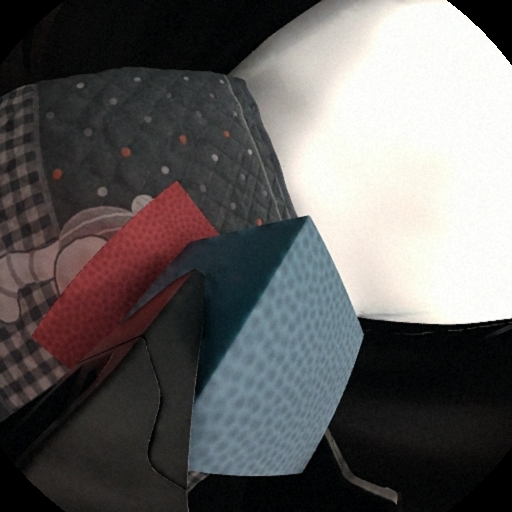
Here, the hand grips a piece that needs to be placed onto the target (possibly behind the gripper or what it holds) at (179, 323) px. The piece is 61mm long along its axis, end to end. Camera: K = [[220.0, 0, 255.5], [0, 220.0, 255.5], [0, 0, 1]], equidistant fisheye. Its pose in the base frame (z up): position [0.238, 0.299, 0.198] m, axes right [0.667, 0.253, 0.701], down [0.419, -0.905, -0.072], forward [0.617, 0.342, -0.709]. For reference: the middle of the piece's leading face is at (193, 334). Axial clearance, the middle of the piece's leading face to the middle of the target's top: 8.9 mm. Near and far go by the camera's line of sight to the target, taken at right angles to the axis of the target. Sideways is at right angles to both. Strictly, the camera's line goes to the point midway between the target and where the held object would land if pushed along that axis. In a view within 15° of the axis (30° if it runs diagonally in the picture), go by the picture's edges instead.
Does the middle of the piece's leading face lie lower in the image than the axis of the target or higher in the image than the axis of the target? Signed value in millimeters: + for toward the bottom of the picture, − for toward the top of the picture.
1.9
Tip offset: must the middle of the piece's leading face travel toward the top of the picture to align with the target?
Yes
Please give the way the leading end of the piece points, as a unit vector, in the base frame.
[0.00, 0.02, -1.00]
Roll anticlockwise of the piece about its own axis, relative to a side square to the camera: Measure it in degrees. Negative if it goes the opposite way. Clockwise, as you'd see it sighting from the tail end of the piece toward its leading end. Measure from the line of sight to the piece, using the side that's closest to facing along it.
-11
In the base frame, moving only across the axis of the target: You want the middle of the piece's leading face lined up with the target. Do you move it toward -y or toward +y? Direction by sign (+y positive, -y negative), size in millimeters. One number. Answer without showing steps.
2.4
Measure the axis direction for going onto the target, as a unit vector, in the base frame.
[0.00, 0.00, -1.00]
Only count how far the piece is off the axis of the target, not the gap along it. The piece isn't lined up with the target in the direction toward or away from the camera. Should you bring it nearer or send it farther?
Nearer
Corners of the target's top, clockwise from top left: (177, 179), (276, 304), (198, 435), (29, 338)
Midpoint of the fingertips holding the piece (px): (242, 333)
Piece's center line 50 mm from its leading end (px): (279, 370)
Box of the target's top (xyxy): [29, 179, 276, 435]
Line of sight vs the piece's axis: 31 degrees
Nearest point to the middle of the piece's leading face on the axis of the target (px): (188, 327)
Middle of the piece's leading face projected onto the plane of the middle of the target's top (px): (184, 330)
